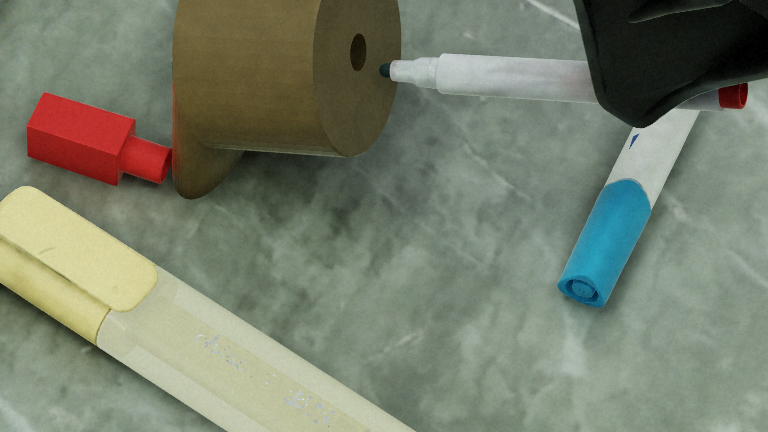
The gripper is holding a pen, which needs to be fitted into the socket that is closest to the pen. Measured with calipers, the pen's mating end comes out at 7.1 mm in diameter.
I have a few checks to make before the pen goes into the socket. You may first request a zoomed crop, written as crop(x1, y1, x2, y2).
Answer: crop(340, 0, 510, 170)
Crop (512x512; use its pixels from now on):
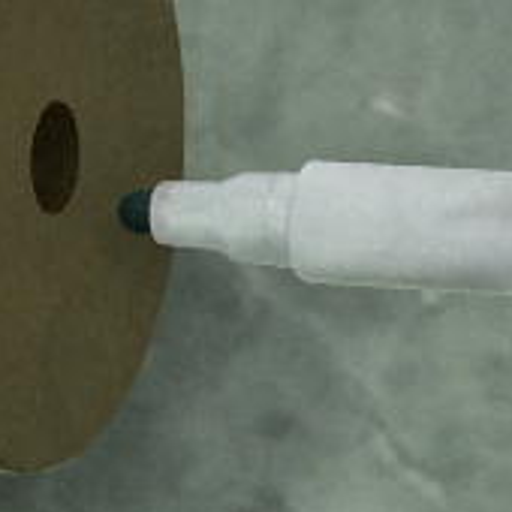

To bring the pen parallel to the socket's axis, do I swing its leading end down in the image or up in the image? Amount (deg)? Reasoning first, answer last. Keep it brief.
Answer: Leading end at (119, 210)
20 mm back along its center line: (362, 224)
If it were straight, that would be at (359, 224)
The difference has a component of 0.5 px down in the image
At about 13.26 px/mm, that's 0.5 / 13.26 = 0.0 mm
Its back end leans asin(0.0 / 20) = 0° that way
So: 0 deg

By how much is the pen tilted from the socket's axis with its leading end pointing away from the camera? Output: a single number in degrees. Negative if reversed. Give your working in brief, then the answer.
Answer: If it were straight, the pen would be seen about 65° from end-on
It's seen about 67° from end-on
Its back end leans 67 - 65 = 2° away from the camera, so its leading end points toward the camera
So: -2
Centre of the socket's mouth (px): (55, 157)
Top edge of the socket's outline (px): (58, 100)
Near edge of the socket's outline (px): (30, 156)
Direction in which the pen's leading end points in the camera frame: [-0.92, -0.07, 0.39]
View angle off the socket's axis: 65 deg
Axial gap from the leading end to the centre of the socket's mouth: 5.9 mm
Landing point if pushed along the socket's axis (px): (49, 206)
